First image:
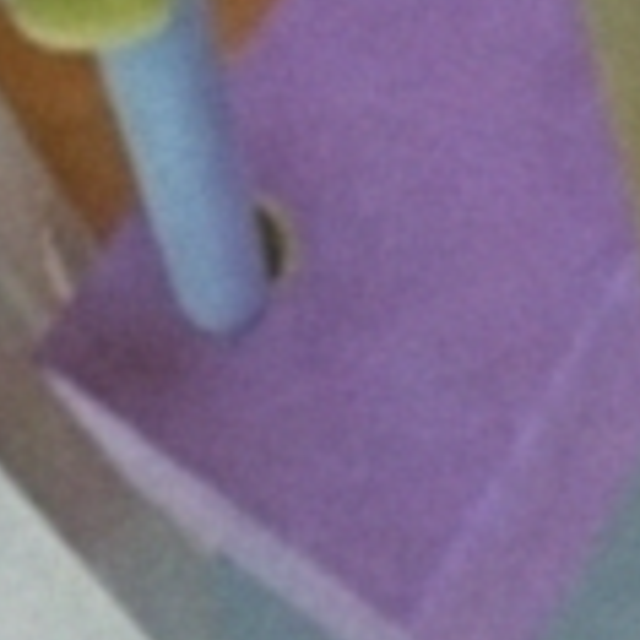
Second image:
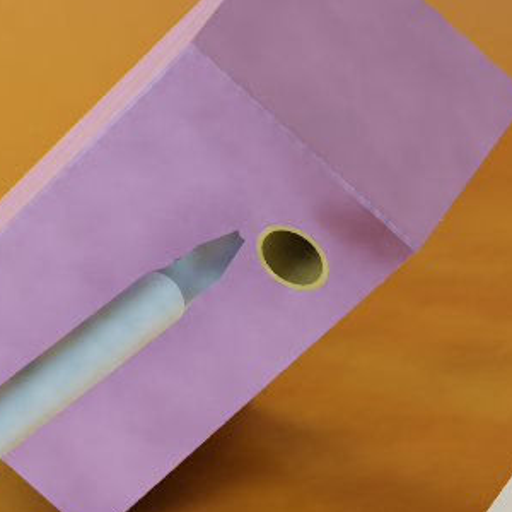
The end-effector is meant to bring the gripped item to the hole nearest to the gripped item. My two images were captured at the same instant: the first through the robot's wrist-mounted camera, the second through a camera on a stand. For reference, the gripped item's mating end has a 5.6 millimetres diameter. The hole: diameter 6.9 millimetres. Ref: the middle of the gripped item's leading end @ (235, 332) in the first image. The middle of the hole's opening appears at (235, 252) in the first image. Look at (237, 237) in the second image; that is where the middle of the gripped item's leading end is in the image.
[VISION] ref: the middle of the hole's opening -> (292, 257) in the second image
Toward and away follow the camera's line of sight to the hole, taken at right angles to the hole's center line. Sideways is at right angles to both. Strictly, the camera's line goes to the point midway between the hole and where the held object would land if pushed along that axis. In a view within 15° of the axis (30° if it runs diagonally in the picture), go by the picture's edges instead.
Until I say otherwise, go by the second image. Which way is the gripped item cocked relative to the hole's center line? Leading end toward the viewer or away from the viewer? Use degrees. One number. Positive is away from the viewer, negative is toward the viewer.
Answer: +1
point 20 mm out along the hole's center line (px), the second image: (204, 376)
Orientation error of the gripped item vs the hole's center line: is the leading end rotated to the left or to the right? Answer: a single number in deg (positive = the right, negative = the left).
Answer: +11
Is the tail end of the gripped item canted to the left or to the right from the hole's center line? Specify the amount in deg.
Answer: left, 11°
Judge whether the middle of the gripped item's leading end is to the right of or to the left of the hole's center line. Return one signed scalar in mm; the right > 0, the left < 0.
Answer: -6
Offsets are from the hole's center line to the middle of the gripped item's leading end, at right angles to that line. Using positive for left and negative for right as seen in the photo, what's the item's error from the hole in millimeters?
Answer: +6 mm
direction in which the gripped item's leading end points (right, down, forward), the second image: [0.58, -0.44, 0.68]
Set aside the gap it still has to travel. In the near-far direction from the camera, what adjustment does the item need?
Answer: Move it farther from the camera.
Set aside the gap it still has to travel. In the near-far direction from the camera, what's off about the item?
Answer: It's too near the camera.
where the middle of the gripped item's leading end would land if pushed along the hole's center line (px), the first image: (263, 375)
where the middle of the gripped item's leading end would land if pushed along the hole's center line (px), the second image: (273, 191)
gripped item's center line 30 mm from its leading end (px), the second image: (58, 376)
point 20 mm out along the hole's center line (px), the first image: (163, 132)
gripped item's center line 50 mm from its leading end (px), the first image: (167, 82)
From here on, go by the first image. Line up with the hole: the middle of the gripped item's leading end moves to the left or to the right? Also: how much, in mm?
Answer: left, 2 mm
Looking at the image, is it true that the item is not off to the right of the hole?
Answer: No
